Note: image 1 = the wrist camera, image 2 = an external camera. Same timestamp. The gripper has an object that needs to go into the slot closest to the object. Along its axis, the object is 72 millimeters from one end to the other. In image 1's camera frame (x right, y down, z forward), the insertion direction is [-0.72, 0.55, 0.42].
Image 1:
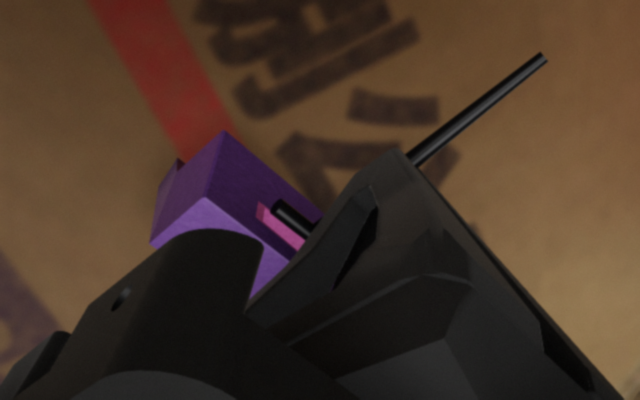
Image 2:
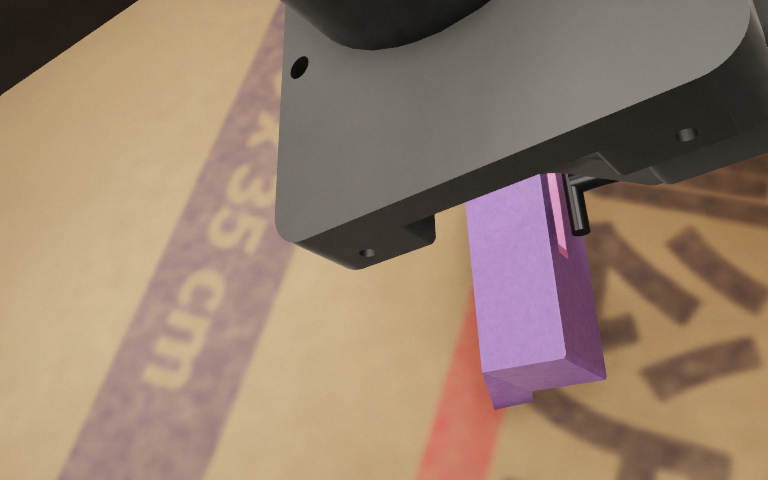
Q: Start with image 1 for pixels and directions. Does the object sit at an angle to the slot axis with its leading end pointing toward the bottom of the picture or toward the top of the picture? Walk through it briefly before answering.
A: Leading end at (308, 241)
50 mm back along its center line: (460, 122)
If it were straight, that would be at (464, 128)
The difference has a component of 7.3 px toward the top of the picture
At about 4.34 px/mm, that's 7.3 / 4.34 = 1.7 mm
Its back end leans asin(1.7 / 50) = 2° that way, so its leading end points toward the bottom of the picture
=> Down

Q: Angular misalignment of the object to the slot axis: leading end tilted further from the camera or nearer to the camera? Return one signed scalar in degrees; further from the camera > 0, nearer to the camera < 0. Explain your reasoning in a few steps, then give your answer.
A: Leading end at (308, 241)
50 mm back along its center line: (460, 122)
If it were straight, that would be at (464, 128)
The difference has a component of 0.9 px further from the camera
At about 0.75 px/mm, that's 0.9 / 0.75 = 1.2 mm
Its back end leans asin(1.2 / 50) = 1° that way, so its leading end points nearer to the camera
=> -1

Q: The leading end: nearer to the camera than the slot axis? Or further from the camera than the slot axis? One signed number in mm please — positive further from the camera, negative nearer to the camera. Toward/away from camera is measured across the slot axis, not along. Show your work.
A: Image 1: leading end at (308, 241), slot at (303, 245)
Image 2: leading end at (563, 186), slot at (554, 195)
Let g be the gap along the axis, d the offset away from image 1's camera, and s the offset downward in image 1
s ≈ 0.0 mm
In image 1 it looks 1.7 mm out along the axis: 0.88 g + 0.48 d = 1.7
In image 2 it looks -1.8 mm across the axis (down is positive): 0.83 d + 0.55 s = -1.8
Solving: g = 3.1 mm, d = -2.2 mm
=> -2.2
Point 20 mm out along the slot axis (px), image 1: (359, 205)
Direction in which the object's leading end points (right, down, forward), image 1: [-0.71, 0.58, 0.39]
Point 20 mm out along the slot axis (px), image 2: (630, 174)
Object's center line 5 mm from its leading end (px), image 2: (581, 180)
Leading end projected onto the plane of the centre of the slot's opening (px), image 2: (551, 189)
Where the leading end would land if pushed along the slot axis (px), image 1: (300, 248)
